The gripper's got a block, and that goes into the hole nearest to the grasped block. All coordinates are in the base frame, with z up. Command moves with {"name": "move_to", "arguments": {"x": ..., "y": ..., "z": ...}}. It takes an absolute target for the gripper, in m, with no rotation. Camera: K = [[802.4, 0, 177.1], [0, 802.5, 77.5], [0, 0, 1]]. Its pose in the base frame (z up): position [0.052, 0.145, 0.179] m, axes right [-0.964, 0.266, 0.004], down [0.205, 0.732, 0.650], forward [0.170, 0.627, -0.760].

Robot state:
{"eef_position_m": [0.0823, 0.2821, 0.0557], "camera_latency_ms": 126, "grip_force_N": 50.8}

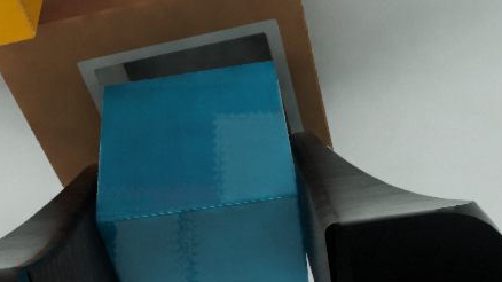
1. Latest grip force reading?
50.8 N
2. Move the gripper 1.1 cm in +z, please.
{"name": "move_to", "arguments": {"x": 0.0823, "y": 0.2821, "z": 0.0667}}
